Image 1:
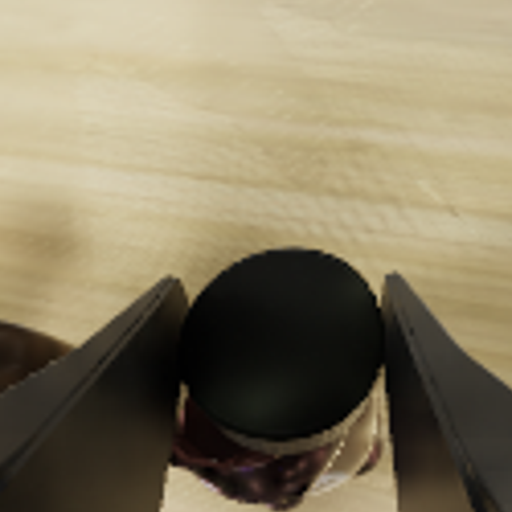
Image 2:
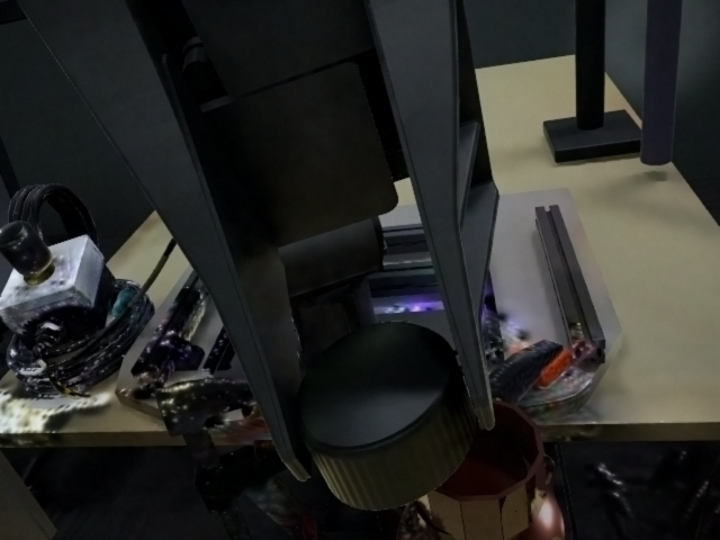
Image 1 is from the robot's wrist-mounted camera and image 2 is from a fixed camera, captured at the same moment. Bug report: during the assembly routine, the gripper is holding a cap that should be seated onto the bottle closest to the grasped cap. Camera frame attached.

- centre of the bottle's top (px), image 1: (216, 392)
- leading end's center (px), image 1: (284, 360)
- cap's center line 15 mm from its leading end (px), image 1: (279, 342)
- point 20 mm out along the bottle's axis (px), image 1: (187, 379)
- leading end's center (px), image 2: (399, 439)
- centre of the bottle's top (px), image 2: (474, 444)
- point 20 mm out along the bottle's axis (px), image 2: (466, 384)
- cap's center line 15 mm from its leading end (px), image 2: (380, 396)
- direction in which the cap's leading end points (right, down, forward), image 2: [0.31, 0.79, 0.54]
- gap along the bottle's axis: 11.5 mm
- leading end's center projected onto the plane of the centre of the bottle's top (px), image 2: (406, 472)
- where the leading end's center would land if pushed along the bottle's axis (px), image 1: (294, 369)

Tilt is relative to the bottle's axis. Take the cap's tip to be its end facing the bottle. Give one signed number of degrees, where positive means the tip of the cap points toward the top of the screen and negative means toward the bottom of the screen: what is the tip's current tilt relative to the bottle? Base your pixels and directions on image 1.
-3

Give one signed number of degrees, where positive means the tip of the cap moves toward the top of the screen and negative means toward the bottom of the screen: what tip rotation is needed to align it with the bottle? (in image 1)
3

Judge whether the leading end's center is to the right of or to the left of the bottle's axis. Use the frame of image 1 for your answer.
right

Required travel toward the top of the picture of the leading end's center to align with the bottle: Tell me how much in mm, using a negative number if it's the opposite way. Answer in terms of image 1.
-4.5

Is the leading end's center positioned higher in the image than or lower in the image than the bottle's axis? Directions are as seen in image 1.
higher

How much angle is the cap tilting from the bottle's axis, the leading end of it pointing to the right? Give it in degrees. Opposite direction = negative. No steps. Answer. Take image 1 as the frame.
-7

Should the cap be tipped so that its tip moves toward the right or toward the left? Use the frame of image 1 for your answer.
Its tip should move toward the right.

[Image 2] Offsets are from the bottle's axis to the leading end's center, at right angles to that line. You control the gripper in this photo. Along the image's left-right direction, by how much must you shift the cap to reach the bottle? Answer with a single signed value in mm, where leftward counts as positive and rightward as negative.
-17.6 mm

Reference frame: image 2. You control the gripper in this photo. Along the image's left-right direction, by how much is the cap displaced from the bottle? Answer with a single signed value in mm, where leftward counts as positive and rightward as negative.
+17.6 mm

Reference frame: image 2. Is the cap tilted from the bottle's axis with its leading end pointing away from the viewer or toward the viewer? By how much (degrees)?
3 deg away

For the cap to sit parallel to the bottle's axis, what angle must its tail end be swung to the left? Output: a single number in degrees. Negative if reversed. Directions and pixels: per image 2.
-7

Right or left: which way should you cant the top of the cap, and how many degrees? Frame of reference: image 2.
Right, 7 degrees
